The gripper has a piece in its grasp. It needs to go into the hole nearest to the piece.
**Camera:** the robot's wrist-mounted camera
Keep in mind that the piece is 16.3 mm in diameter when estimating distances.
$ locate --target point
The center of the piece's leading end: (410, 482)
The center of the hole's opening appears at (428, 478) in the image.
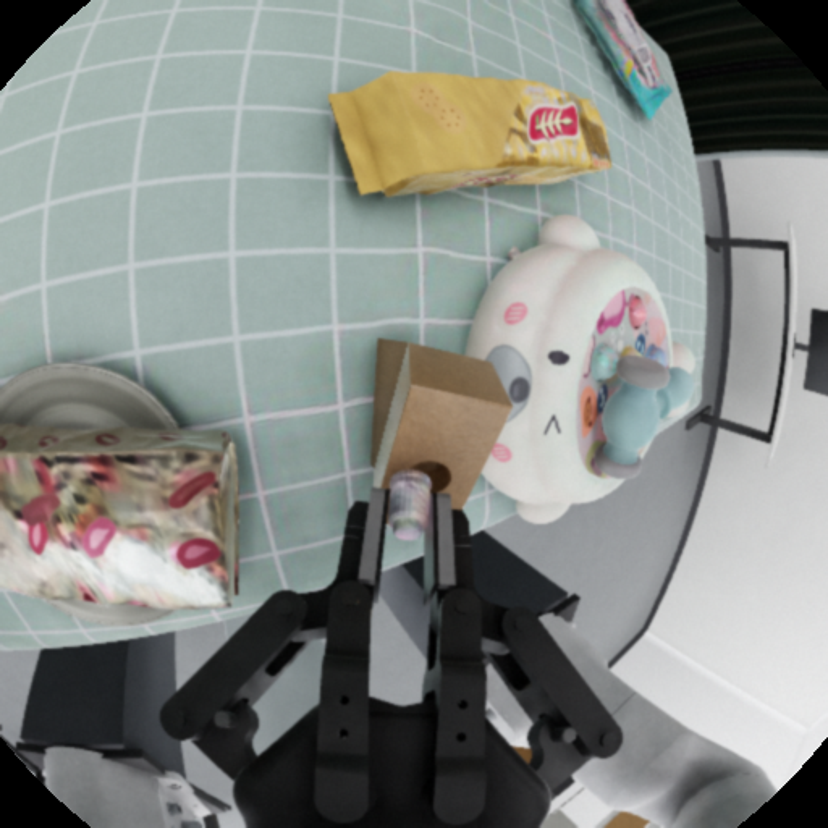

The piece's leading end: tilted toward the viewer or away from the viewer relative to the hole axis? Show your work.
If it were straight, the piece would be seen about 45° from end-on
It's seen about 49° from end-on
Its back end leans 49 - 45 = 4° away from the viewer, so its leading end points toward the viewer
Final answer: Toward
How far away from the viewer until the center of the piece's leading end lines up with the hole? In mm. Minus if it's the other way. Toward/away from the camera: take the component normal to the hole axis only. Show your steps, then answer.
Leading end at (410, 482), hole at (428, 478)
Gap along the axis ≈ 3.1 mm
Pushed straight in, it lands at (410, 476)
Its miss has a component of 2.9 px toward the viewer
Scale that way ≈ 1.77 px/mm
Offset = 2.9 / 1.77 = 1.6 mm
Final answer: +1.6
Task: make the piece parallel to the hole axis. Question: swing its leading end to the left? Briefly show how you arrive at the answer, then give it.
Leading end at (410, 482)
20 mm back along its center line: (408, 523)
If it were straight, that would be at (412, 521)
The difference has a component of 4.3 px to the left
At about 2.8 px/mm, that's 4.3 / 2.8 = 1.5 mm
Its back end leans asin(1.5 / 20) = 4° that way, so its leading end points to the right
Final answer: Yes
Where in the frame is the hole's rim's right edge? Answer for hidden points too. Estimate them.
(451, 476)
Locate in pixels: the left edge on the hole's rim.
(405, 480)
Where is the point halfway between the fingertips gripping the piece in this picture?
(407, 519)
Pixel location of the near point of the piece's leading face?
(409, 468)
